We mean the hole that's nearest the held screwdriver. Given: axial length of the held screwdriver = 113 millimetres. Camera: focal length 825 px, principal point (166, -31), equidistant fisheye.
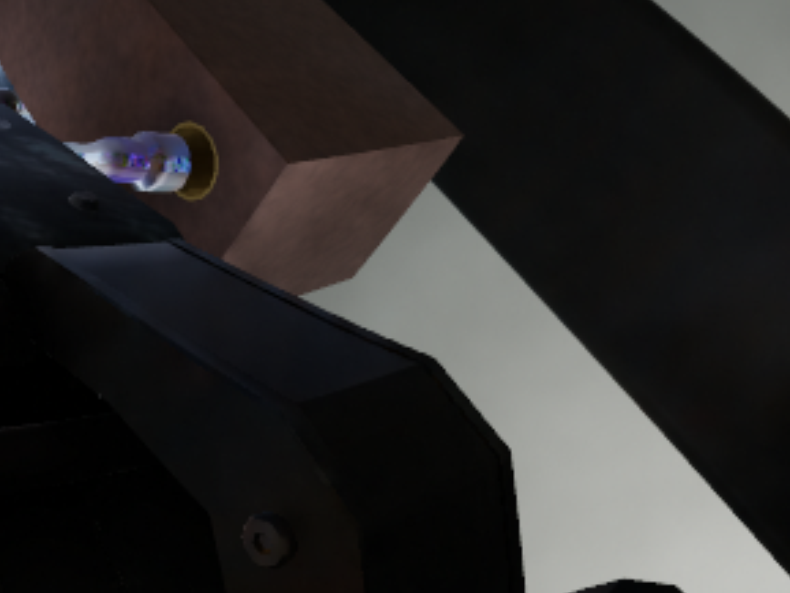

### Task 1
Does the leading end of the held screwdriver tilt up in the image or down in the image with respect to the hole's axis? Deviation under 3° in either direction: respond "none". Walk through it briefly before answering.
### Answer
Leading end at (171, 163)
10 mm back along its center line: (126, 160)
If it were straight, that would be at (127, 167)
The difference has a component of 6.8 px up in the image
At about 5.83 px/mm, that's 6.8 / 5.83 = 1.2 mm
Its rear end leans asin(1.2 / 10) = 7° that way, so its leading end points down in the image
Answer: Down

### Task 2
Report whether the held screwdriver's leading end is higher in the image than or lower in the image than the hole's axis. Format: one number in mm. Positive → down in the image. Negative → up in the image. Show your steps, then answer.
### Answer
Leading end at (171, 163), hole at (189, 161)
Gap along the axis ≈ 2.5 mm
Pushed straight in, it lands at (181, 162)
Its miss has a component of 0.1 px down in the image
Scale that way ≈ 5.54 px/mm
Offset = 0.1 / 5.54 = 0.0 mm
Answer: 0.0

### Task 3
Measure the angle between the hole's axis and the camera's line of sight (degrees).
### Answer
47°

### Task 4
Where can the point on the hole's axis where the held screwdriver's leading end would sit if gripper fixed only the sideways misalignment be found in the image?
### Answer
(179, 162)
